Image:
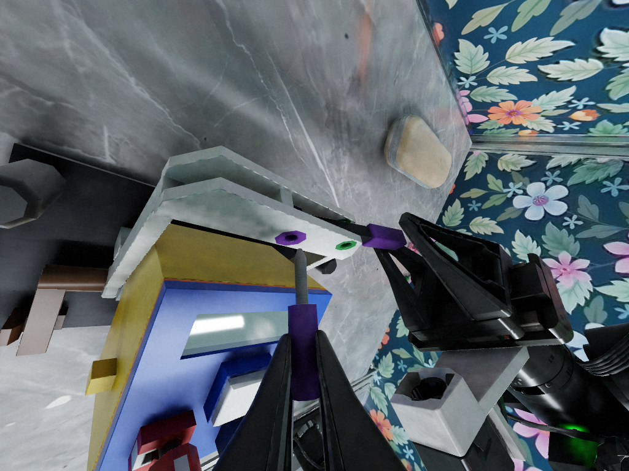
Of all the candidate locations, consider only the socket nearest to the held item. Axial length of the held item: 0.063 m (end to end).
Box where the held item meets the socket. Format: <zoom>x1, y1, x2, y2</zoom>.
<zoom>250, 180, 370, 300</zoom>
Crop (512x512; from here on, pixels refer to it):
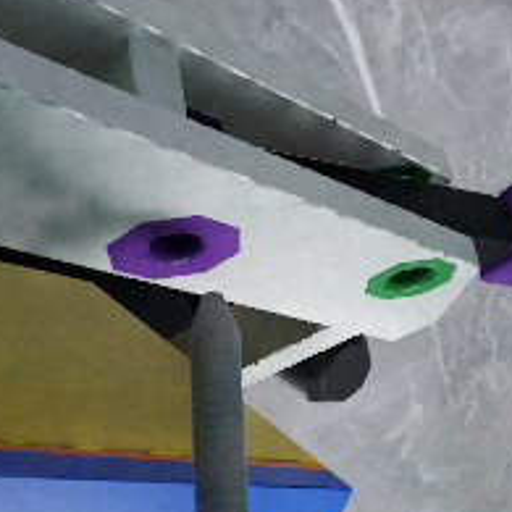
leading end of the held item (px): (212, 293)
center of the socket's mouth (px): (175, 249)
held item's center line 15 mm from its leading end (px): (218, 416)
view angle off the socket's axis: 63.7 deg
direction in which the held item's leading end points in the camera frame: [-0.07, -0.91, 0.41]
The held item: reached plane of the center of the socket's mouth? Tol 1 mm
no
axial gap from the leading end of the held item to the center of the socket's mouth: 8.6 mm
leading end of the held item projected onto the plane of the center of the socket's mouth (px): (203, 231)
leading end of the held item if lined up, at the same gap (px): (183, 310)
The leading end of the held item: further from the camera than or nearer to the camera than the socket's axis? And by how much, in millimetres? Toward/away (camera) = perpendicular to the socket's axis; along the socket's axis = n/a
3.9 mm nearer
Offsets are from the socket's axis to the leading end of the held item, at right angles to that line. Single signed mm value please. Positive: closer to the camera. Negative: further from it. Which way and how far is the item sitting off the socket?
3.9
